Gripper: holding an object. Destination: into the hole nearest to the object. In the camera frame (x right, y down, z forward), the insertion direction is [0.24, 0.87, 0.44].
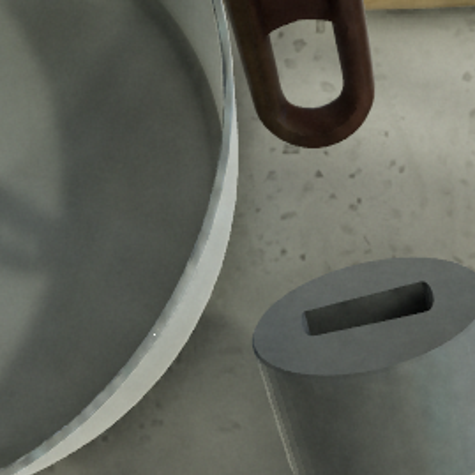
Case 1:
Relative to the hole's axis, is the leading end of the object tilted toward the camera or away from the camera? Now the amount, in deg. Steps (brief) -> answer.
If it were straight, the object would be seen about 74° from end-on
It's seen about 56° from end-on
Its tail end leans 74 - 56 = 18° toward the camera, so its leading end points away from the camera
So: Away, 18°
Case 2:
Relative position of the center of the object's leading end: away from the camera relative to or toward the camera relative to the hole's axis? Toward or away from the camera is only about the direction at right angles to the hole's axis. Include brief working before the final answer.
Leading end at (324, 140), hole at (367, 310)
Gap along the axis ≈ 35.0 mm
Pushed straight in, it lands at (367, 315)
Its miss has a component of 5.4 px toward the camera
Scale that way ≈ 2.36 px/mm
Offset = 5.4 / 2.36 = 2.3 mm
So: Toward
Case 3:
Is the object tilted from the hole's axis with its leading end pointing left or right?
Left
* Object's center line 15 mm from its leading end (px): (309, 64)
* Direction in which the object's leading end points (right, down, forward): [0.18, 0.70, 0.69]
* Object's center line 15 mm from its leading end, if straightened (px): (303, 55)
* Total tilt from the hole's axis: 18°
